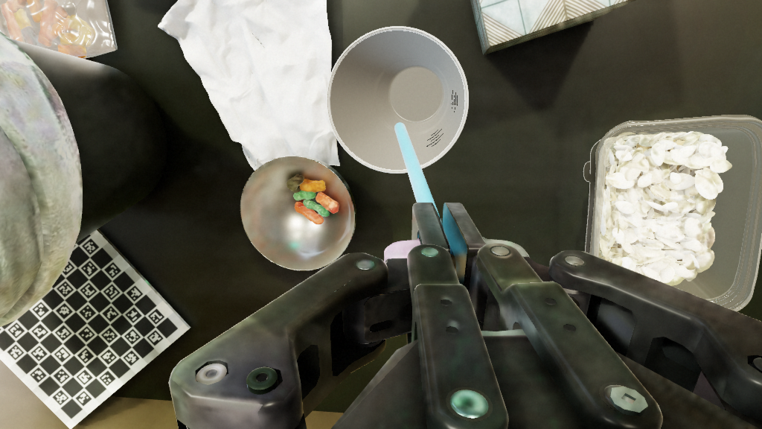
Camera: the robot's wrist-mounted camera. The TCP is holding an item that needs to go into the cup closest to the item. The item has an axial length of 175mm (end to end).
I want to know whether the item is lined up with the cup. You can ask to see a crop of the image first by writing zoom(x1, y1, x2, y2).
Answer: zoom(260, 0, 540, 280)
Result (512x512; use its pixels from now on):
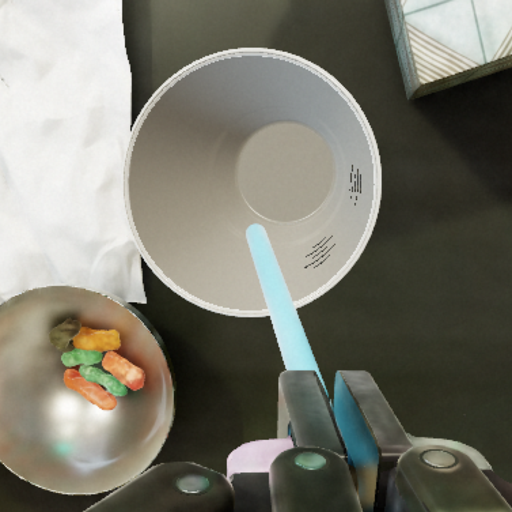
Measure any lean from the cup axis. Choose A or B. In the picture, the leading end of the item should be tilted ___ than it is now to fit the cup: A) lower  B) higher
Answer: A
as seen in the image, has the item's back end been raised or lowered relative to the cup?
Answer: it's been lowered.
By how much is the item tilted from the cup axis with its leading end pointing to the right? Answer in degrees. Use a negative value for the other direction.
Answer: -12
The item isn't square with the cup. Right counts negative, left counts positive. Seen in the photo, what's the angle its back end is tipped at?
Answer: -12°
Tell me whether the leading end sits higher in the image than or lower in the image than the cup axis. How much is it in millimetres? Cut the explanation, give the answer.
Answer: lower, 14.5 mm
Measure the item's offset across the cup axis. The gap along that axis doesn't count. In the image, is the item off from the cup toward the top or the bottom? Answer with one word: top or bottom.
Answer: bottom
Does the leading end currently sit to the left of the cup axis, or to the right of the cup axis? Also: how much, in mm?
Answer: right, 5.4 mm
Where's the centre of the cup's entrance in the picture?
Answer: (247, 188)
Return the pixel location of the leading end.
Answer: (255, 232)
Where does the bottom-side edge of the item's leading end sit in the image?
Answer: (255, 242)
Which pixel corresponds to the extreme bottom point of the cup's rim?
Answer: (246, 312)
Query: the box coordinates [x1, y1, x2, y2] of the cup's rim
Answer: [126, 54, 375, 312]
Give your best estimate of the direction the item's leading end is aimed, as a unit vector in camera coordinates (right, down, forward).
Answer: [-0.06, -0.45, 0.89]
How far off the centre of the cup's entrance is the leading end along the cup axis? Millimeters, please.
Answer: Can't tell exactly from nearly end-on: probably 8 to 41 mm. A side view would settle it.
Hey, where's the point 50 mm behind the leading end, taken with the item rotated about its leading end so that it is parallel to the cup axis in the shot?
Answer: (235, 248)
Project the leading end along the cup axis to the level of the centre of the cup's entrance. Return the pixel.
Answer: (261, 227)
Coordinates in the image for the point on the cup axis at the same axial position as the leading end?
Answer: (240, 190)
